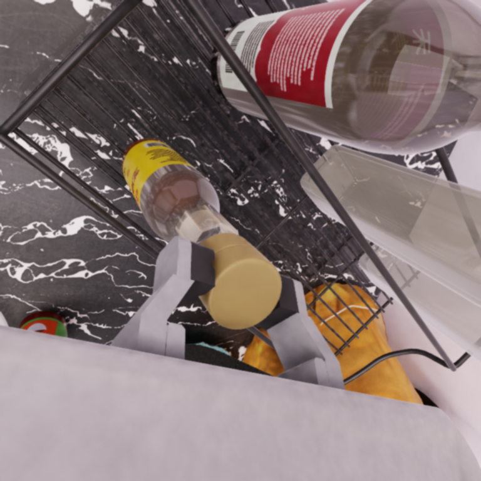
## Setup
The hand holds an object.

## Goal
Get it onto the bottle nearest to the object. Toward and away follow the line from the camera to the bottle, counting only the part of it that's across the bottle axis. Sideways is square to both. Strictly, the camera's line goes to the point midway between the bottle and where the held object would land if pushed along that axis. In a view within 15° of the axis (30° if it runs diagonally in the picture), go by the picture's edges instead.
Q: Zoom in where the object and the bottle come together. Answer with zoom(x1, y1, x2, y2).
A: zoom(150, 200, 280, 330)
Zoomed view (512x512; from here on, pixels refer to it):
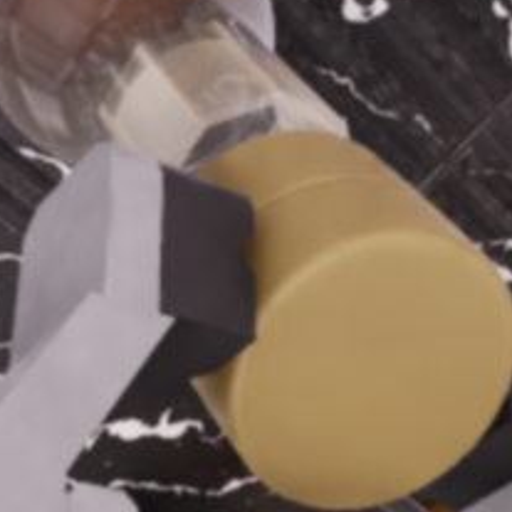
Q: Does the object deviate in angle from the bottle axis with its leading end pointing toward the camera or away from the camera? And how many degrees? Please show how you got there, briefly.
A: Leading end at (281,258)
20 mm back along its center line: (356,346)
If it were straight, that would be at (356,356)
The difference has a component of 7.7 px toward the camera
At about 8.18 px/mm, that's 7.7 / 8.18 = 0.9 mm
Its back end leans asin(0.9 / 20) = 3° that way, so its leading end points away from the camera
So: away, 3°
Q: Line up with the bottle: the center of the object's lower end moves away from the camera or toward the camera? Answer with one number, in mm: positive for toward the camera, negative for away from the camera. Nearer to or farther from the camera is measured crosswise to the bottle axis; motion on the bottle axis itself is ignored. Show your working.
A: Leading end at (281,258), bottle at (258,194)
Gap along the axis ≈ 7.1 mm
Pushed straight on, it lands at (259,228)
Its miss has a component of 27.3 px away from the camera
Scale that way ≈ 7.67 px/mm
Offset = 27.3 / 7.67 = 3.6 mm
So: 3.6
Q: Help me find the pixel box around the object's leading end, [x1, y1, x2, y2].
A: [146, 127, 408, 381]
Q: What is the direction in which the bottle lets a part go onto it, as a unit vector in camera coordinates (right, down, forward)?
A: [-0.39, -0.41, 0.83]
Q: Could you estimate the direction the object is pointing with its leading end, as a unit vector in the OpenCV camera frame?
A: [-0.39, -0.36, 0.85]
